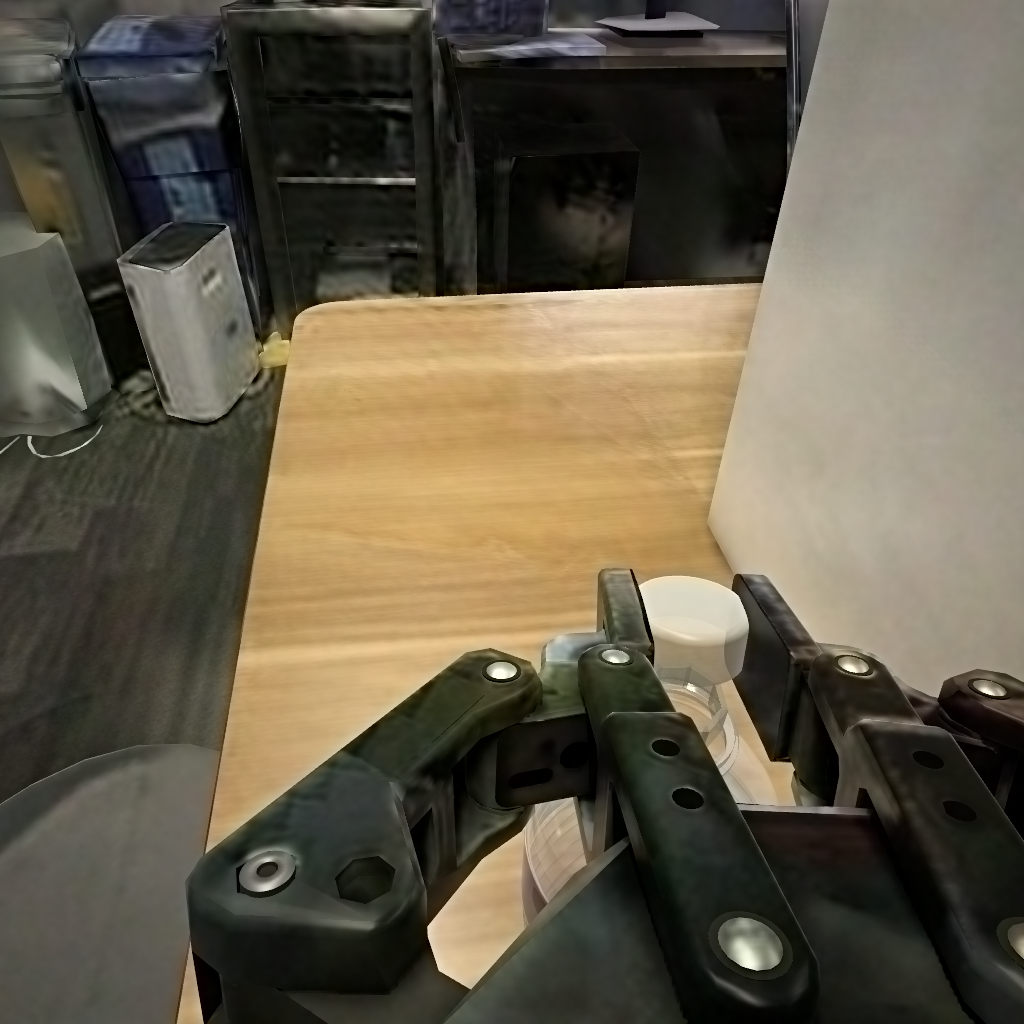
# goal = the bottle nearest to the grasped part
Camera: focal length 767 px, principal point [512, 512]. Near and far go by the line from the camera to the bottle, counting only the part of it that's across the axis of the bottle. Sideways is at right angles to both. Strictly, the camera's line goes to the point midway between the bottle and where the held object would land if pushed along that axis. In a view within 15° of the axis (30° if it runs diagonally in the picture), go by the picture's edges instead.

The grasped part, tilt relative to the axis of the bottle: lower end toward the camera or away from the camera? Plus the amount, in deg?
13° toward
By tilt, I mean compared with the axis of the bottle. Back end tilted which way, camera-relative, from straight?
Away from the camera.
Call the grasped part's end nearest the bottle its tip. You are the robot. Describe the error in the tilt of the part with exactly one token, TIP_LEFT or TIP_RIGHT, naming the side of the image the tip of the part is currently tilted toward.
TIP_RIGHT
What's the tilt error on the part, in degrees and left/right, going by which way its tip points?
5° right
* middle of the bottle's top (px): [682, 695]
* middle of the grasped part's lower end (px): [683, 649]
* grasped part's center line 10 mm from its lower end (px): [688, 609]
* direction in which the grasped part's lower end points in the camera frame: [-0.01, 0.90, 0.43]
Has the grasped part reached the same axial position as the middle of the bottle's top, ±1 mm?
no
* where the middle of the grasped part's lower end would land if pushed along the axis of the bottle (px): [672, 692]
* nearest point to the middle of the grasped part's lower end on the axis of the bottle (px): [693, 652]
